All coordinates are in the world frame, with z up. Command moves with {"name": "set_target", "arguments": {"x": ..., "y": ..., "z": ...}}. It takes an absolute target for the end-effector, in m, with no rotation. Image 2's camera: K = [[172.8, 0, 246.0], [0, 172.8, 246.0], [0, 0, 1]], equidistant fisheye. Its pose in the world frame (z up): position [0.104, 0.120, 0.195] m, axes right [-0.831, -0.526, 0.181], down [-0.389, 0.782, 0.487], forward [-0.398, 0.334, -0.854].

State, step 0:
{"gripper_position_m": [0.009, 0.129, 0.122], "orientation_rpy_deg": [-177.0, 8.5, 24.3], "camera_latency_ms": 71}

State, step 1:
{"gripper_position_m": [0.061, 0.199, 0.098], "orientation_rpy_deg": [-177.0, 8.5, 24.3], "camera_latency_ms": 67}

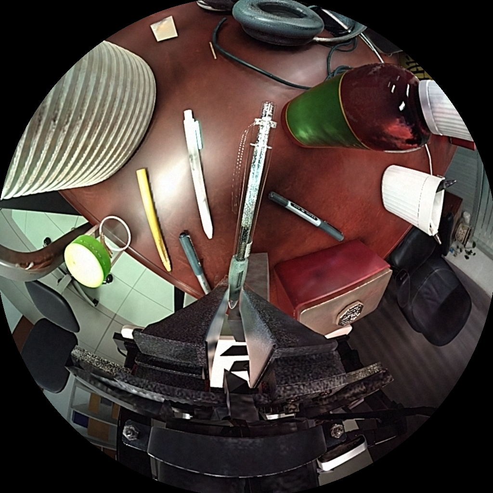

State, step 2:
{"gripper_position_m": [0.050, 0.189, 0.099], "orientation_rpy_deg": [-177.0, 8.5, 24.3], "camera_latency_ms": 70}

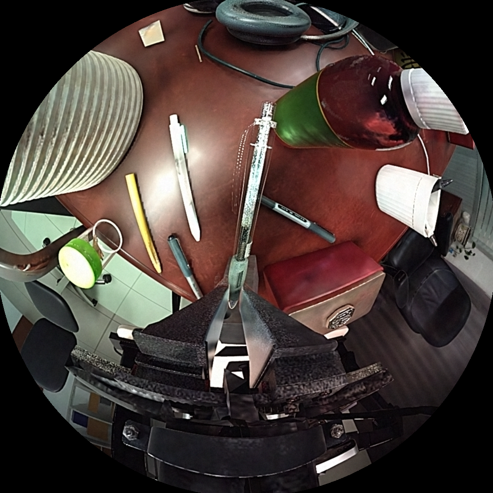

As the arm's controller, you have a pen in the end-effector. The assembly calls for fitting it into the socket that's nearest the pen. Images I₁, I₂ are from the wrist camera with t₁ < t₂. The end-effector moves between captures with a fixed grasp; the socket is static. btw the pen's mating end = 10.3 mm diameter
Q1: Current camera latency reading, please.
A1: 70 ms
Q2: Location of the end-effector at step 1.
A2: [0.061, 0.199, 0.098]
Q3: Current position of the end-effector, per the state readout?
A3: [0.050, 0.189, 0.099]
